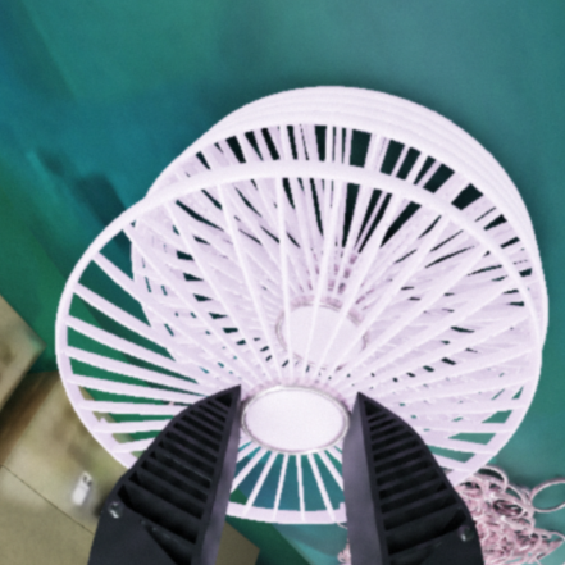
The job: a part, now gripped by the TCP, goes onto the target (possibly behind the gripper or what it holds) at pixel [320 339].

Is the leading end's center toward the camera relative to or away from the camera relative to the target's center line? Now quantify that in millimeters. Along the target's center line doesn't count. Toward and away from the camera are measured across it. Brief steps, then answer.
Leading end at x=296, y=391, target at x=320, y=339
Gap along the axis ≈ 20.8 mm
Pushed straight on, it lands at x=313, y=341
Its miss has a component of 4.9 px away from the camera
Scale that way ≈ 2.08 px/mm
Offset = 4.9 / 2.08 = 2.4 mm
Final answer: away, 2.4 mm
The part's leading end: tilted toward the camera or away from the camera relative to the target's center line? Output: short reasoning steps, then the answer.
Leading end at x=296, y=391
10 mm back along its center line: x=294, y=418
If it were straight, that would be at x=286, y=419
The difference has a component of 2.7 px toward the camera
At about 1.86 px/mm, that's 2.7 / 1.86 = 1.5 mm
Its tail end leans asin(1.5 / 10) = 9° that way, so its leading end points away from the camera
Final answer: away
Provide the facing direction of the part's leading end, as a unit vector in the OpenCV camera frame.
[0.03, -0.65, 0.76]
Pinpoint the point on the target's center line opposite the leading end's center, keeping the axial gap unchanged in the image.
x=303, y=389
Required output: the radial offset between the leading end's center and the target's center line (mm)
3.1 mm
